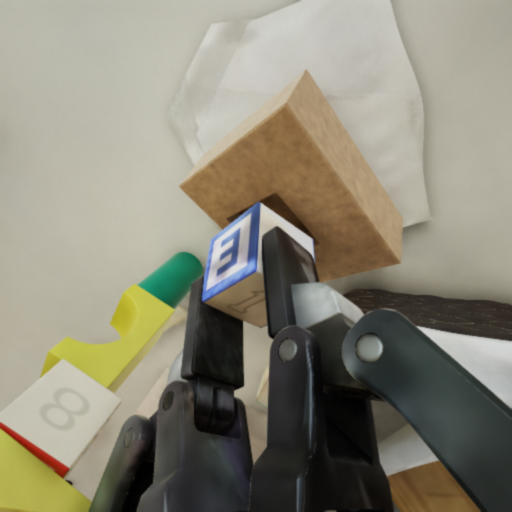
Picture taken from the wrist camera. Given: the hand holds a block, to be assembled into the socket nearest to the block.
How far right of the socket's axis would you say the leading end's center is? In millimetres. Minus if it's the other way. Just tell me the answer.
-3
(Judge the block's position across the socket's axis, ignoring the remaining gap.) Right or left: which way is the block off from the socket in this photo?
It's off to the left.
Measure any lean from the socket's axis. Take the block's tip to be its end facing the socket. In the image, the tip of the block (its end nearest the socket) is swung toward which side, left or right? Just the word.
left
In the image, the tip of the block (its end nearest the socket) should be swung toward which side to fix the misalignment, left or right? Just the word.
right
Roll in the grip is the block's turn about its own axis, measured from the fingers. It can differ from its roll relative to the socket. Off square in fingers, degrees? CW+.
-6°
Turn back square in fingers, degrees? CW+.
+6°
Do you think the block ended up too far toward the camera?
Yes
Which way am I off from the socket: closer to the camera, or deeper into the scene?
Closer to the camera.
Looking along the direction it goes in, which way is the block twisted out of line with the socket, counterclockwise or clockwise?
It's twisted 5° counterclockwise out of line.
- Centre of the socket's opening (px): [271, 231]
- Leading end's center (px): [261, 238]
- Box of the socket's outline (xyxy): [225, 192, 320, 261]
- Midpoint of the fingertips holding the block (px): [249, 266]
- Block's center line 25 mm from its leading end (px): [258, 291]
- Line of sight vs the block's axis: 50°
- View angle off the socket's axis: 47°
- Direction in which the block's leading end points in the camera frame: [0.05, -0.80, 0.60]
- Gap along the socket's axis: 13 mm
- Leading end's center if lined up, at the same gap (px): [263, 251]
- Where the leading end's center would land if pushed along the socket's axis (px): [270, 218]
